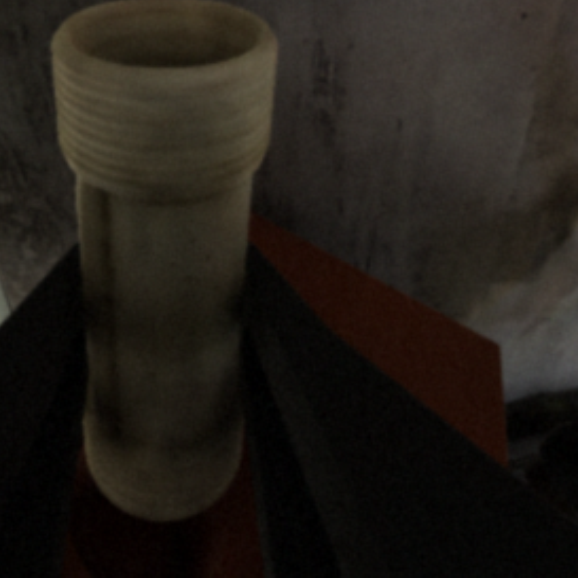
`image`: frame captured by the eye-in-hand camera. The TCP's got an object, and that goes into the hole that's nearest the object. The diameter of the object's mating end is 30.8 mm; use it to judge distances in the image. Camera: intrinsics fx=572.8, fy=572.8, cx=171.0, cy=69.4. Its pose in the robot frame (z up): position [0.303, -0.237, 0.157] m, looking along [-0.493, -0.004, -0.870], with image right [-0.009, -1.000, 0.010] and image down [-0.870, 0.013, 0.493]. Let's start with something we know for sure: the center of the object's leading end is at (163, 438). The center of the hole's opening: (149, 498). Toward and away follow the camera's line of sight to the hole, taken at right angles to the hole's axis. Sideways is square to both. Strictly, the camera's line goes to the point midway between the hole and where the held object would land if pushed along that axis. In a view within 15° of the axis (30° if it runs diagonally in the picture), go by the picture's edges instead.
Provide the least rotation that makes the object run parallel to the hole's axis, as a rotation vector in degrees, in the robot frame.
[-1, -5, -14]

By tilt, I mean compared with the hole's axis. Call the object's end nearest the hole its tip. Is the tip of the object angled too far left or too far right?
Too far right

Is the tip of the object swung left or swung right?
It's swung right.

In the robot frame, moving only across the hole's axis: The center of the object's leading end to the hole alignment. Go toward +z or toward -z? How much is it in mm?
4.9 mm +z

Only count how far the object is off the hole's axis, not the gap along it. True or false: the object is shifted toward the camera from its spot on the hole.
False

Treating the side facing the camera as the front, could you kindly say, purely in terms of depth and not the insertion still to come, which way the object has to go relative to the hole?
Toward the front

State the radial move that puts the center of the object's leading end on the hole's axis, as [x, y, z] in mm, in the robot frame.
[-0.1, -0.3, 4.9]

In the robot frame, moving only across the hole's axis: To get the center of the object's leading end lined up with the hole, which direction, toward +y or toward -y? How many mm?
0.3 mm -y

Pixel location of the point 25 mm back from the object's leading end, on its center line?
(164, 349)

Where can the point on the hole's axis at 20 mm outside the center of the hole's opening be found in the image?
(175, 445)

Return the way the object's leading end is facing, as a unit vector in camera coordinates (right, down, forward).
[-0.01, 0.91, 0.41]

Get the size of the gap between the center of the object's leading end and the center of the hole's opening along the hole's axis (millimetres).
12.6

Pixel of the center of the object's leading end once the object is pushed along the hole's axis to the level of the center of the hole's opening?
(148, 471)
